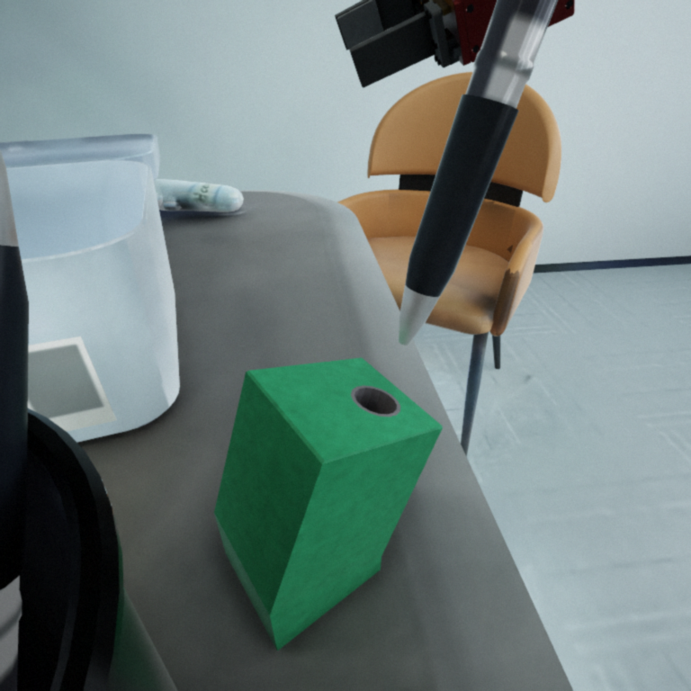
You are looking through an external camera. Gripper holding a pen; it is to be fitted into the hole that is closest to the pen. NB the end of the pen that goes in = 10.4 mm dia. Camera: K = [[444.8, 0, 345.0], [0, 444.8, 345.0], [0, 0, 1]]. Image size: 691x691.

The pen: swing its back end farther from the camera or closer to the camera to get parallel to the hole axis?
farther
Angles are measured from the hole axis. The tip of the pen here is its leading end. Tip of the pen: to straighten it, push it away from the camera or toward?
Toward
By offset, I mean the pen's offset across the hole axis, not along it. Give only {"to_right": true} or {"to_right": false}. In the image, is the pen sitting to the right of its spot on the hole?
{"to_right": true}
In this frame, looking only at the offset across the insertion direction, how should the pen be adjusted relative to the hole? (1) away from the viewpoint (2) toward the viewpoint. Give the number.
1
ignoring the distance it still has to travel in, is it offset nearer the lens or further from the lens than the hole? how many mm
nearer the lens, 3.0 mm
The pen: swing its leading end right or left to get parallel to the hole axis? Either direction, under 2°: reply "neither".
neither
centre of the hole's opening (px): (375, 400)
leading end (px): (403, 342)
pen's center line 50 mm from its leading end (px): (485, 114)
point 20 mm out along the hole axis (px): (401, 334)
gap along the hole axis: 0.0193 m
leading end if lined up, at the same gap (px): (400, 336)
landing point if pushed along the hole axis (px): (378, 407)
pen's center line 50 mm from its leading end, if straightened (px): (491, 117)
